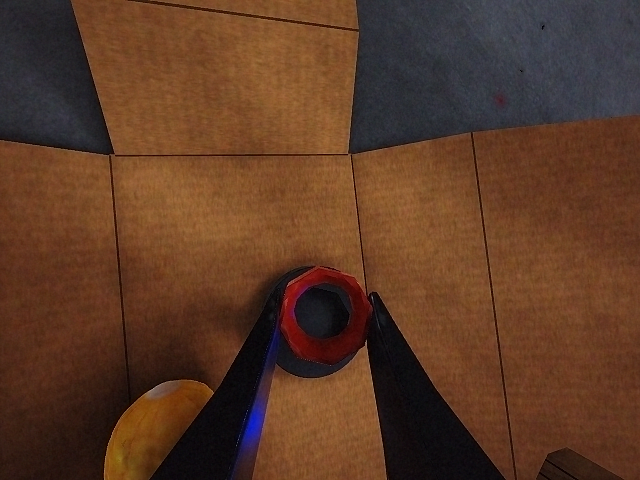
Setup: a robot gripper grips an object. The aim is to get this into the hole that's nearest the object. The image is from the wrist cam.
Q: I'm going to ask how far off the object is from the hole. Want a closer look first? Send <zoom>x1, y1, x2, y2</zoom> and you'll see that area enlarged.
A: <zoom>180, 200, 360, 380</zoom>
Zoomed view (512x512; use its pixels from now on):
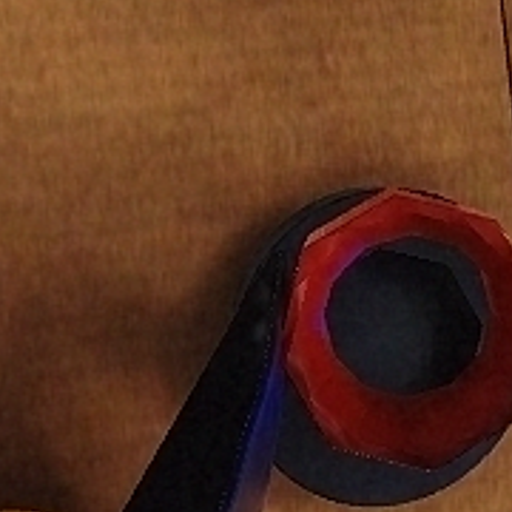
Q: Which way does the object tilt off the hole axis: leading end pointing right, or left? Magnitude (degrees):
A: 13° right
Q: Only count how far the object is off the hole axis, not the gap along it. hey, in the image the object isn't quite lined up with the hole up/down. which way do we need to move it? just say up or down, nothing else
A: down
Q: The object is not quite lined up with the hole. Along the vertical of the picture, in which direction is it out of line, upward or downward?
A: Upward
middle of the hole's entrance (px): (392, 345)
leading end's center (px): (406, 307)
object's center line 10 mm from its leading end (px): (411, 323)
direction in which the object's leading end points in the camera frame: [-0.06, 0.04, 1.00]
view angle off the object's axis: 12°
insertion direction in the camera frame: [-0.28, 0.06, 0.96]
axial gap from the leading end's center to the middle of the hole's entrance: 31 mm
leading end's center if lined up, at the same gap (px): (451, 395)
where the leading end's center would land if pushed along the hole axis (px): (356, 276)
